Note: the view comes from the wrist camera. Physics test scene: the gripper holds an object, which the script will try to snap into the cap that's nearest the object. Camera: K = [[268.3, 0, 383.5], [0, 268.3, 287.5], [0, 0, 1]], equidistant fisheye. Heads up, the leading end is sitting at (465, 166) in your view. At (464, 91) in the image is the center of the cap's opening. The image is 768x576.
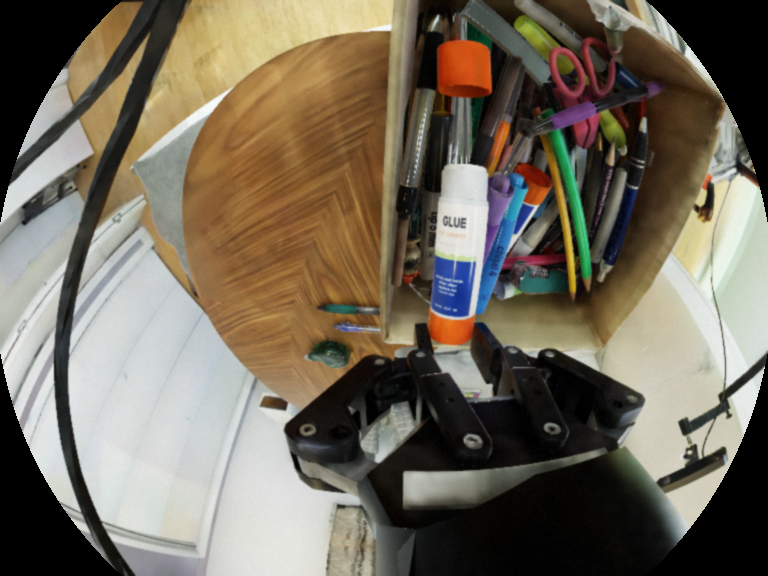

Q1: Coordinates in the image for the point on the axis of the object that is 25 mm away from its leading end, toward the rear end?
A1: (463, 213)

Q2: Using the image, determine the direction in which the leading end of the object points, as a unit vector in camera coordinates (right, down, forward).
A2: [0.01, -0.95, -0.32]

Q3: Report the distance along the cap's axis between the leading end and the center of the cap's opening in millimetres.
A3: 40.8 mm

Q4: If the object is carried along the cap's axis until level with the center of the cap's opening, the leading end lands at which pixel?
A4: (464, 91)

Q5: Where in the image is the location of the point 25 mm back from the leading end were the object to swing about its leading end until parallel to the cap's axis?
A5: (463, 212)

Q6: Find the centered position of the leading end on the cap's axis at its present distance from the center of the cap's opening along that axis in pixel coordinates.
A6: (465, 166)

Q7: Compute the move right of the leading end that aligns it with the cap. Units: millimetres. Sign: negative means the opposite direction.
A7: 0.1

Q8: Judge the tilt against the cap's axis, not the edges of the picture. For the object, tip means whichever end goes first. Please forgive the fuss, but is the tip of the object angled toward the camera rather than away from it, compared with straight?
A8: No

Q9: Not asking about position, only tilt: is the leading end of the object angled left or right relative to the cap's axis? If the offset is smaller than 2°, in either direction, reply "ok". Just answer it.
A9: ok
